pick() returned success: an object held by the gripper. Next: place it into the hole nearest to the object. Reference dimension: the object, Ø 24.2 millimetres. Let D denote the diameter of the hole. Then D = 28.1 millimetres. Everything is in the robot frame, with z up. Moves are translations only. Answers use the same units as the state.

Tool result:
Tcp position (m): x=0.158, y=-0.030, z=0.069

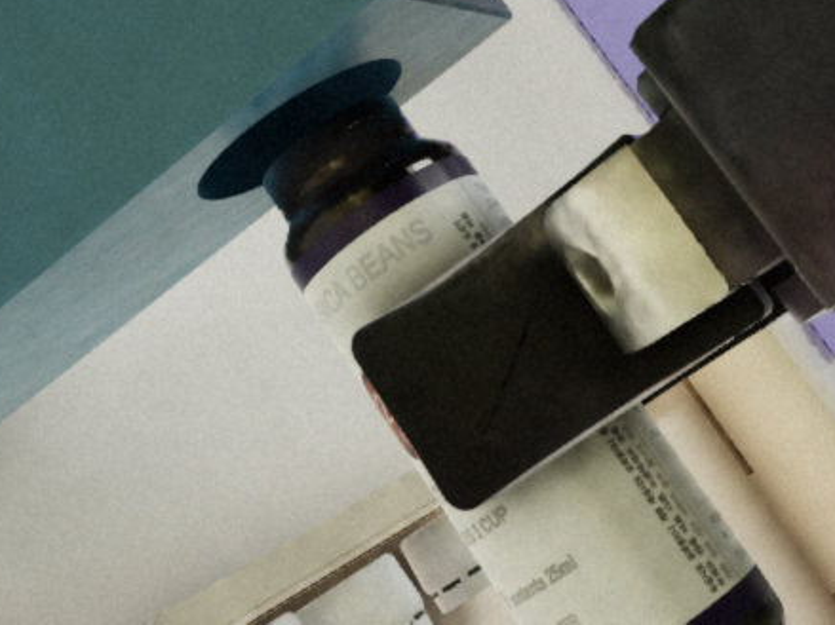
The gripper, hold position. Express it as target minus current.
x=0.000, y=0.000, z=0.000
